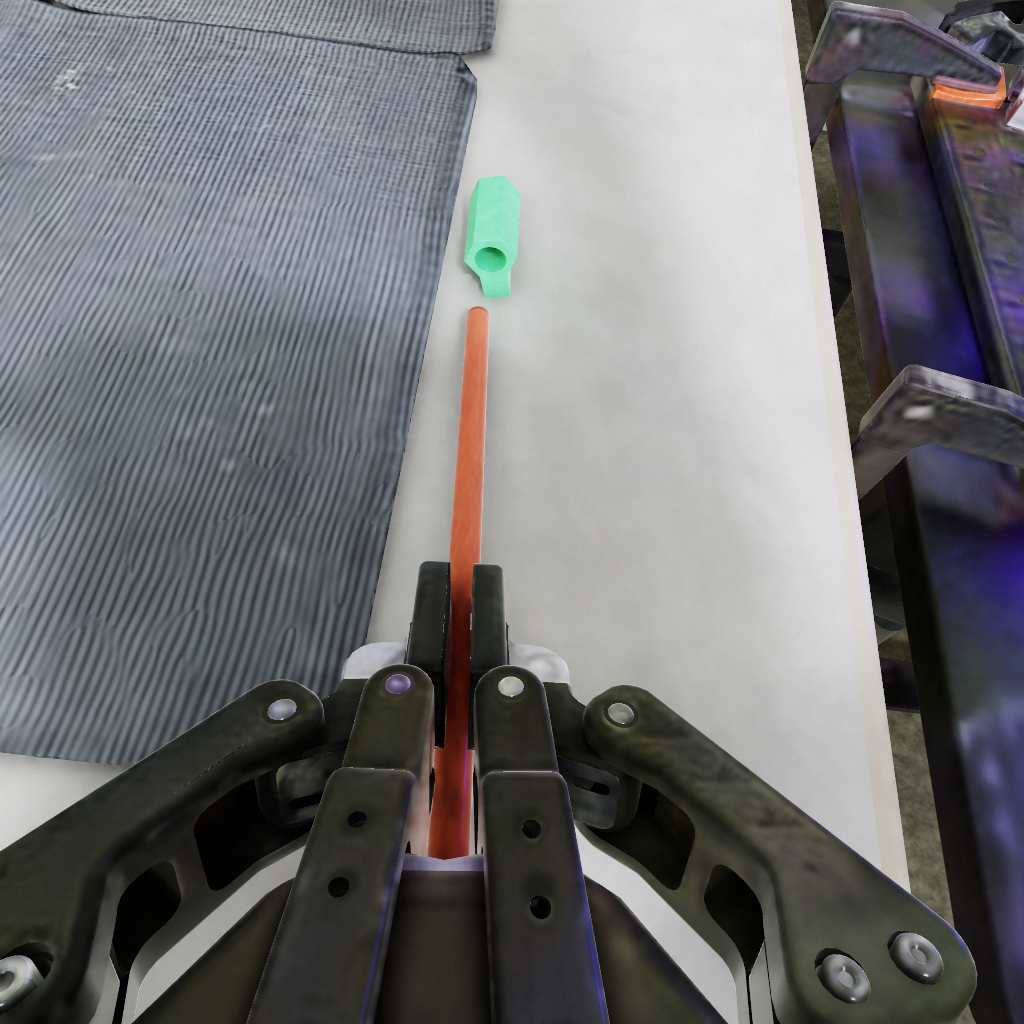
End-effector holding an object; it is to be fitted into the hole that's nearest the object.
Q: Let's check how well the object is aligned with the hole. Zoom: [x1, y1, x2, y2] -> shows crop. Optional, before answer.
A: [390, 250, 580, 440]
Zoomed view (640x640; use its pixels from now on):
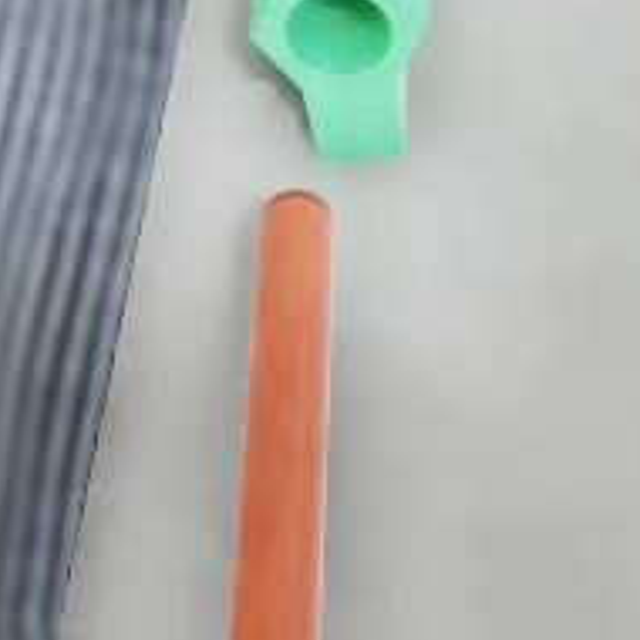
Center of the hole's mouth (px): (338, 33)
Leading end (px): (297, 220)
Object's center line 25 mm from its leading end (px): (289, 362)
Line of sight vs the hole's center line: 43 degrees
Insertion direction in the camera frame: [0.04, -0.89, 0.46]
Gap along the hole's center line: 22.4 mm
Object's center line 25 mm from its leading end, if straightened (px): (282, 405)
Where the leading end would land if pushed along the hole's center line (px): (310, 68)
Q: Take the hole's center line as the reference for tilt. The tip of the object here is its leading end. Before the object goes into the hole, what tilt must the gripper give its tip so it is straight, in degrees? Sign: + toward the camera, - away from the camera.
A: +14°
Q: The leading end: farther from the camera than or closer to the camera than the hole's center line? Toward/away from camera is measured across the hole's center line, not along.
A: Farther
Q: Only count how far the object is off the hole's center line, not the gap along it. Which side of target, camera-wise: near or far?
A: Far.
